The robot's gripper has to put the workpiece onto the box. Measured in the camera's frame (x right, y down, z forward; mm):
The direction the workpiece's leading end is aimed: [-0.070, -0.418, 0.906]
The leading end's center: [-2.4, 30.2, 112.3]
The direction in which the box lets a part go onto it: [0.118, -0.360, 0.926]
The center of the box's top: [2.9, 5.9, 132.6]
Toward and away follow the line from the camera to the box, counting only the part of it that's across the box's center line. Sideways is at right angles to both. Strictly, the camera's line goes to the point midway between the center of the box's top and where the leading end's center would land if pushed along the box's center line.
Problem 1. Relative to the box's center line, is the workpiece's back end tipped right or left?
Right

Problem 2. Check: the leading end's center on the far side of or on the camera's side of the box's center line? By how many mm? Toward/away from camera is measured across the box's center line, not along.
Far side, 15.3 mm

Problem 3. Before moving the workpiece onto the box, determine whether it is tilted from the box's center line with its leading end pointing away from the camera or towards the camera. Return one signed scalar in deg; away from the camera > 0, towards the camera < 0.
-1.4
